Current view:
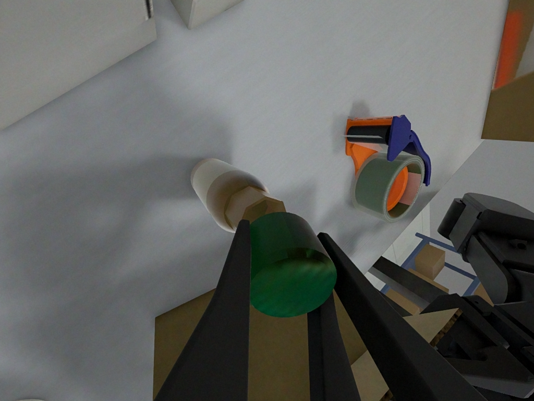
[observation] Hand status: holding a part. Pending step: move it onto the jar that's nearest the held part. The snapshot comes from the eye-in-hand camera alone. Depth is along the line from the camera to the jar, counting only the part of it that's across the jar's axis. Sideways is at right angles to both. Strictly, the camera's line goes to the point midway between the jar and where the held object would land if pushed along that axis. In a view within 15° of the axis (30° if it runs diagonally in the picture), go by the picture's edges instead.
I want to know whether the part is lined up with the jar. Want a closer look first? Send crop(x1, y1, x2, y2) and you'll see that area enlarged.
crop(200, 150, 360, 310)
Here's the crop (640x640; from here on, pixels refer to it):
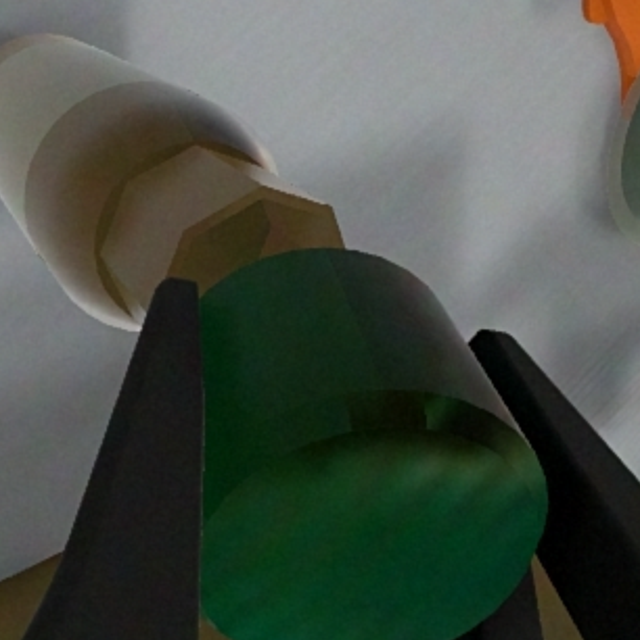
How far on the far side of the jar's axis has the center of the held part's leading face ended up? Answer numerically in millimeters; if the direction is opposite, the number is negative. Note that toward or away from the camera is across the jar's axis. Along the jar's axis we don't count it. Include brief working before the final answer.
Leading end at [313, 374], jar at [259, 295]
Gap along the axis ≈ 11.0 mm
Pushed straight on, it lands at [265, 327]
Its miss has a component of 25.5 px further from the camera
Scale that way ≈ 6.51 px/mm
Offset = 25.5 / 6.51 = 3.9 mm
=> 3.9
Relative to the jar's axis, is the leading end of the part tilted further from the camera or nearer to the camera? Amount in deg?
further, 10°
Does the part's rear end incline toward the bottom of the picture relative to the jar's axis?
yes
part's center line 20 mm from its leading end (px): [357, 529]
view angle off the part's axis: 41°
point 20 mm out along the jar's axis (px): [358, 383]
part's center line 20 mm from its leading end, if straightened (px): [438, 493]
